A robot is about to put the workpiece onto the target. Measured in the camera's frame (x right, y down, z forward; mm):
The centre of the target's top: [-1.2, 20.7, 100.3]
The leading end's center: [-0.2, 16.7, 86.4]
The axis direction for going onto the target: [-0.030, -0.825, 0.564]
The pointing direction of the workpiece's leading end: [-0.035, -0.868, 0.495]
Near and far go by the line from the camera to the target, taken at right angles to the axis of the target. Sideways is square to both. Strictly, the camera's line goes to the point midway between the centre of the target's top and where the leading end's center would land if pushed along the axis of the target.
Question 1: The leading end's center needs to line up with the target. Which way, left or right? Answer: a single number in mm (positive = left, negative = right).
+0.9

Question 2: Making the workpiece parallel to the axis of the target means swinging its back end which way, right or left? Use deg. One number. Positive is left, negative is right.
0

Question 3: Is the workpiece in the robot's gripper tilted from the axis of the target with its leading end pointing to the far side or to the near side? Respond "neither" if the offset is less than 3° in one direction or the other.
Near side

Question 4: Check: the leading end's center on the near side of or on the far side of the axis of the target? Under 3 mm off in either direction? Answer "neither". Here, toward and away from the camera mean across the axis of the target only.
Near side
